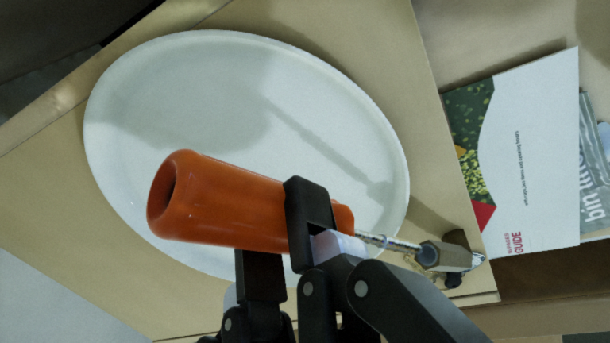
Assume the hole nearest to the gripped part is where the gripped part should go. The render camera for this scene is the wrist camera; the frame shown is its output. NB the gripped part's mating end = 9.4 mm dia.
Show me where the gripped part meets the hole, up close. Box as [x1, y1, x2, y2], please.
[380, 200, 480, 300]
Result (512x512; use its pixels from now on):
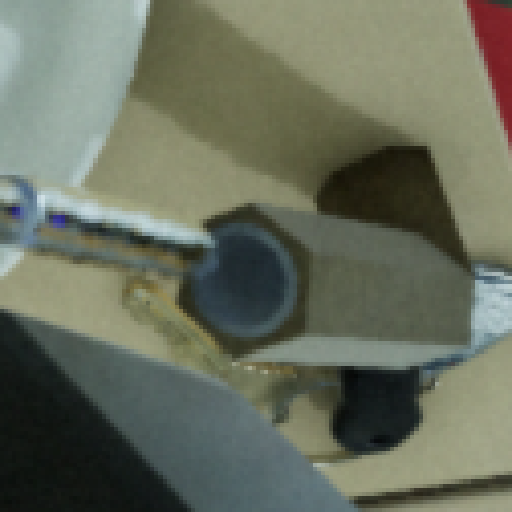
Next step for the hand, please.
Tilt the gripped part's tail end 2° toward the bottom of the picture and 3° to the far side, pivoting on its leading end. Move the gripped part 0.25 cm toward the bottom of the picture and 0.36 cm to the near side. Then guide it straight in.
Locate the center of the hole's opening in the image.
[241, 279]
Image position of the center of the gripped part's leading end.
[217, 258]
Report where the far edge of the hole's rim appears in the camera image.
[198, 274]
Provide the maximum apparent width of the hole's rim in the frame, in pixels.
96
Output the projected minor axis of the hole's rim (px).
85
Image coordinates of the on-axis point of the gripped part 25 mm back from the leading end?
[135, 239]
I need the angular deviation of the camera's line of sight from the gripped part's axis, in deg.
24
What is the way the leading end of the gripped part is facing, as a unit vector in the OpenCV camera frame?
[0.69, 0.28, 0.67]
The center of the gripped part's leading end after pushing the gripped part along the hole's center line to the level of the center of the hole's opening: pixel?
[218, 258]
